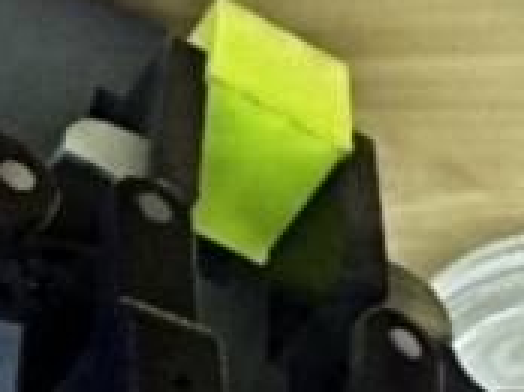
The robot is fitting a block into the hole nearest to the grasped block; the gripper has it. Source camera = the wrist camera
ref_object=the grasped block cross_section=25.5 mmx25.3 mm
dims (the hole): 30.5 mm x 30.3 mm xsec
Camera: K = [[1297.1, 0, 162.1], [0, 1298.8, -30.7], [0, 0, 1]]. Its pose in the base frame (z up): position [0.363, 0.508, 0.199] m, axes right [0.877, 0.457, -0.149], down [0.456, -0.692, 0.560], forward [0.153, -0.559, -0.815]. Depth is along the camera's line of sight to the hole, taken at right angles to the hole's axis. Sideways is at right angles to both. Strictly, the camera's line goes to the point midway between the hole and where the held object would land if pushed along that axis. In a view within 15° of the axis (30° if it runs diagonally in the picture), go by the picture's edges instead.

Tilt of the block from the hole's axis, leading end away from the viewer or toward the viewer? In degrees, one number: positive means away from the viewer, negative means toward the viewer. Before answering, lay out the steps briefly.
Leading end at (199, 184)
20 mm back along its center line: (262, 98)
If it were straight, that would be at (259, 108)
The difference has a component of 11.0 px away from the viewer
At about 3.73 px/mm, that's 11.0 / 3.73 = 2.9 mm
Its rear end leans asin(2.9 / 20) = 8° that way, so its leading end points toward the viewer
Answer: -8
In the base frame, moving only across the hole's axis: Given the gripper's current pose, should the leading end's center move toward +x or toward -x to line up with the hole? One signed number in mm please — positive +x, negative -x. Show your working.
Move to the right ≈ -5.5 mm, along [0.95, 0.00, 0.31]
Move away from the viewer ≈ 0.0 mm, along [0.31, 0.00, -0.95]
x: -5.5 × 0.95 + 0.0 × 0.31 = -5.2 mm
Answer: -5.2
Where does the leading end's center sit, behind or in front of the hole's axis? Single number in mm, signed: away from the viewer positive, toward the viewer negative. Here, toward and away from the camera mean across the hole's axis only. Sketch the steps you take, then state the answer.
Leading end at (199, 184), hole at (158, 182)
Gap along the axis ≈ 5.3 mm
Pushed straight in, it lands at (184, 203)
Its miss has a component of 0.1 px toward the viewer
Scale that way ≈ 3.98 px/mm
Offset = 0.1 / 3.98 = 0.0 mm
Answer: 0.0
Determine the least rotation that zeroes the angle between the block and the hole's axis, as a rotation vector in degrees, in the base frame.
[9, 0, 1]
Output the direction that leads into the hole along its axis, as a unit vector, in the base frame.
[0.00, -1.00, 0.00]
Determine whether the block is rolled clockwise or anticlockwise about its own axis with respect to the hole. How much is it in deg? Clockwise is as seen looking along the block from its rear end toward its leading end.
0°
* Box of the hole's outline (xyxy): [59, 85, 245, 289]
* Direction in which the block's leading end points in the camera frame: [-0.49, 0.76, 0.43]
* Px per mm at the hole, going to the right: 5.9
